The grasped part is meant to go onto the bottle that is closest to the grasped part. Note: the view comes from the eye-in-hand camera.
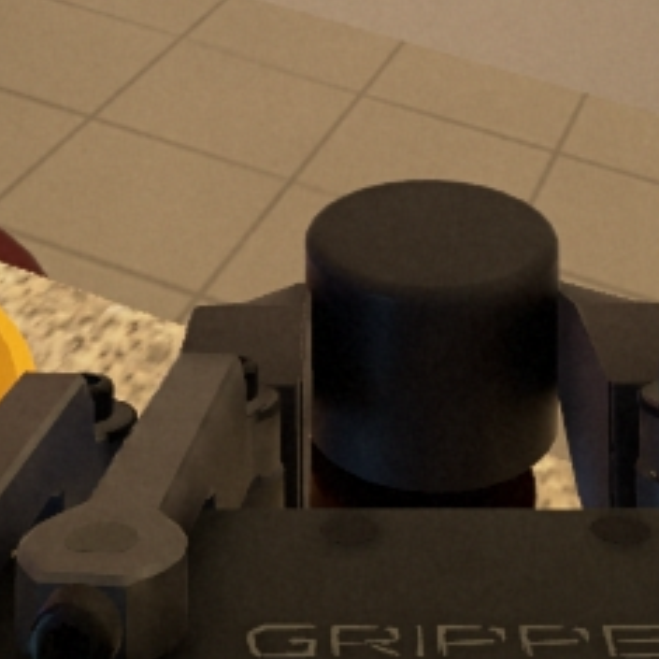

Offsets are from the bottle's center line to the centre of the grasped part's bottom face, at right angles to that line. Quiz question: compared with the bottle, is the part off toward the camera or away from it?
Away from it
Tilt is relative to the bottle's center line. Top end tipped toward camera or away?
away
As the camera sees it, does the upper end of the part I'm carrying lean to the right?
No
